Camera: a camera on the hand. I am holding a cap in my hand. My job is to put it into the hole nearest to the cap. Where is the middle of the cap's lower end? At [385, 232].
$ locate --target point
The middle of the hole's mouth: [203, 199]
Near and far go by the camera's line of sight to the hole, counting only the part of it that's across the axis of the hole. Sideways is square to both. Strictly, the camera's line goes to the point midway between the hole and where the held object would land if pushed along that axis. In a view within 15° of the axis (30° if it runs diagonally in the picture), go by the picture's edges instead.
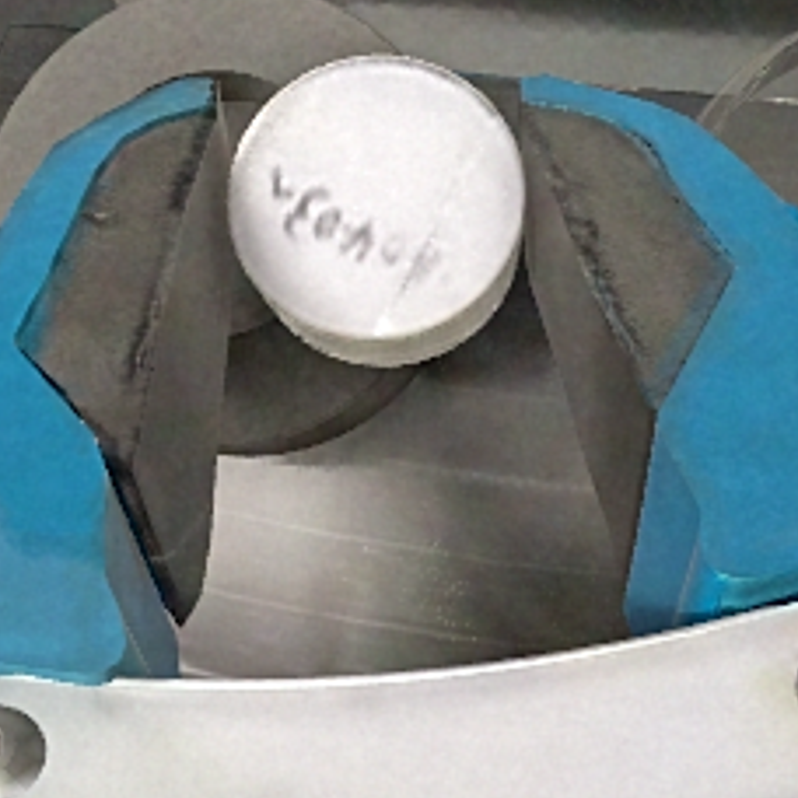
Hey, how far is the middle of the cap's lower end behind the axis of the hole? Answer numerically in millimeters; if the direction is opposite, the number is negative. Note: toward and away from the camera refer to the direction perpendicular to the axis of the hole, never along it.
-22
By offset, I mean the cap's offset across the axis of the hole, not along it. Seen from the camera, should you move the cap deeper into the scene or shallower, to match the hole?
Deeper
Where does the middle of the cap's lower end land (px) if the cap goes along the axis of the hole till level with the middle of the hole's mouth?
[388, 239]
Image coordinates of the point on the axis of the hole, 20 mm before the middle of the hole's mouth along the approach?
[168, 159]
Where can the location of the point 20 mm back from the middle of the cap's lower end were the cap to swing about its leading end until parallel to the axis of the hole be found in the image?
[372, 195]
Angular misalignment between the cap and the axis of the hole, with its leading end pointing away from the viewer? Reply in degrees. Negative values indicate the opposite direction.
1.8
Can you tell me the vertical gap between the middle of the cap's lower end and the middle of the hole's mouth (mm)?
5 mm
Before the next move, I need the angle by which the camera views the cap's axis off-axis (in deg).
13.3°
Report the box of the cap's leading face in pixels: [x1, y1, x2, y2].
[252, 106, 521, 365]
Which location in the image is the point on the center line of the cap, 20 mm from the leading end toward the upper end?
[375, 198]
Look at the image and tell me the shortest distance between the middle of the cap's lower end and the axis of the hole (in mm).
30 mm
